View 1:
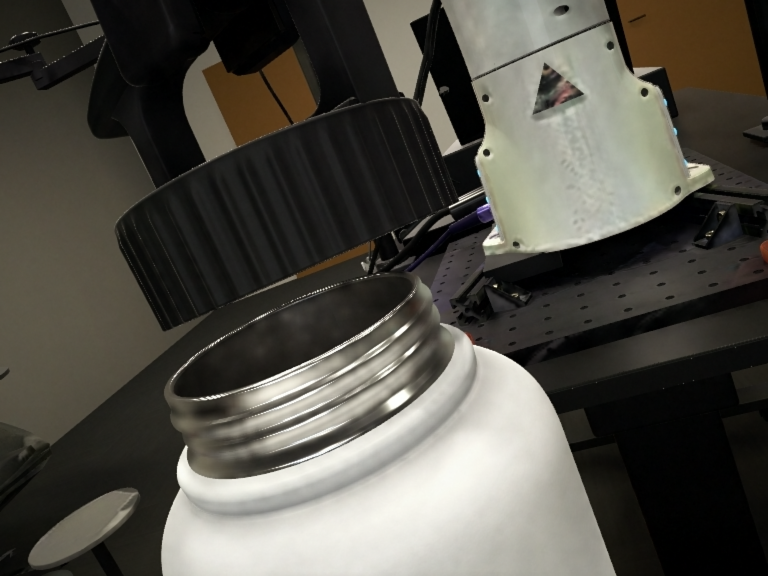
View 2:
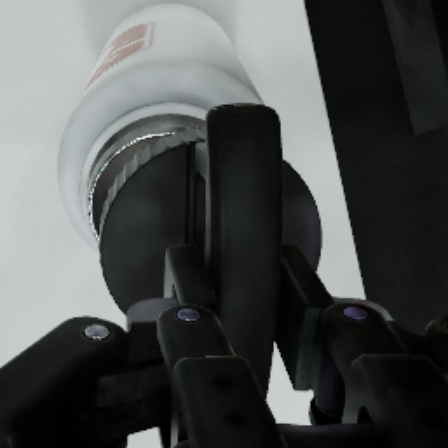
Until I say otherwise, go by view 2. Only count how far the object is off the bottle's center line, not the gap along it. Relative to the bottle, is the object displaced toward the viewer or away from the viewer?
Away from the viewer
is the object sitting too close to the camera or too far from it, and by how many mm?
too far from the camera, 3.3 mm
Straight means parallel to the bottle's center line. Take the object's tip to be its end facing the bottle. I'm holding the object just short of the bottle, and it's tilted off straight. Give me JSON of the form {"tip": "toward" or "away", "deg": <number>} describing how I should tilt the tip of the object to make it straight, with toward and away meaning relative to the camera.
{"tip": "toward", "deg": 6.3}
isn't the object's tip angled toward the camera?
no
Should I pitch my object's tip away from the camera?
No.
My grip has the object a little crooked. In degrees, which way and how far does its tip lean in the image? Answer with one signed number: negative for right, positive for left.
6.3°
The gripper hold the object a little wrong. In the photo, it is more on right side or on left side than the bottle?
Right side
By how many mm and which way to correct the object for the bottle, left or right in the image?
10.5 mm left
